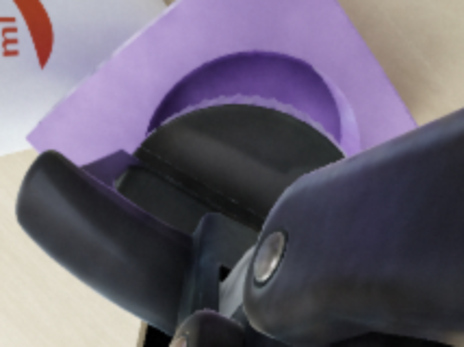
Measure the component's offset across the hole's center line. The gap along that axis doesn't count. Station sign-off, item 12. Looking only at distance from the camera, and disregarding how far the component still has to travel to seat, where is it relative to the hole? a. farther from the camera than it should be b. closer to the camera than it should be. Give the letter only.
a

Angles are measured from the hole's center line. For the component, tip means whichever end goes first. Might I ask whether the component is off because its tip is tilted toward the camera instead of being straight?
No

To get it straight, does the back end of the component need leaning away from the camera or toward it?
Away from the camera

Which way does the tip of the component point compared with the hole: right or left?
Right

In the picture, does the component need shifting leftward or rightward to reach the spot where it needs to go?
It needs shifting rightward.
